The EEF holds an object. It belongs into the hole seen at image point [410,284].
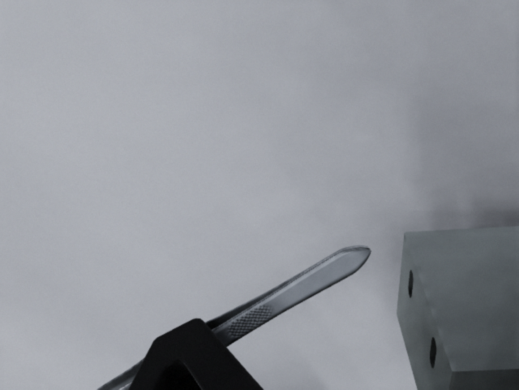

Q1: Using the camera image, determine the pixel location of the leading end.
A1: (369, 248)

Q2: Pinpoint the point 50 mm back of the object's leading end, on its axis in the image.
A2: (205, 341)

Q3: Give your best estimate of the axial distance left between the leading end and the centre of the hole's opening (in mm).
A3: 10 mm

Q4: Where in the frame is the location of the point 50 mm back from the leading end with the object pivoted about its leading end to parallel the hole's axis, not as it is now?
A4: (179, 258)

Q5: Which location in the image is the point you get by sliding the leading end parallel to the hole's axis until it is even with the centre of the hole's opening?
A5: (407, 246)

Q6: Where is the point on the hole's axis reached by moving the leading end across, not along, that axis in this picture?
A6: (372, 285)

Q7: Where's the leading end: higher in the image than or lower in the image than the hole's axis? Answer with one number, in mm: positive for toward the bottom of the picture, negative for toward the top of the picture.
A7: -10

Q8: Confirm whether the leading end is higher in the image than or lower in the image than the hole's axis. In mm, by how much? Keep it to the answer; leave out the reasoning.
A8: Higher, 10 mm

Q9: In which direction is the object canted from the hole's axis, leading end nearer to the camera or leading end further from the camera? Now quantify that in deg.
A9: Nearer, 6°

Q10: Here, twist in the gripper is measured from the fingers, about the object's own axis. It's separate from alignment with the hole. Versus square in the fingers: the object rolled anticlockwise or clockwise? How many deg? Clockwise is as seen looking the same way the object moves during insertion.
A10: Anticlockwise, 10°

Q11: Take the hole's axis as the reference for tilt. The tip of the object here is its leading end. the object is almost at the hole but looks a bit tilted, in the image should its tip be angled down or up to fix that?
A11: its tip should be angled down.

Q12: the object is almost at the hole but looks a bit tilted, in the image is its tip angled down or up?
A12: its tip is angled up.

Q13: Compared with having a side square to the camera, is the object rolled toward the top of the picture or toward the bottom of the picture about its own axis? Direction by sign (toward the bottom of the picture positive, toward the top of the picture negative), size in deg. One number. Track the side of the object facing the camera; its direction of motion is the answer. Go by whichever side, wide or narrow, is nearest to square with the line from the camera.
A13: 31
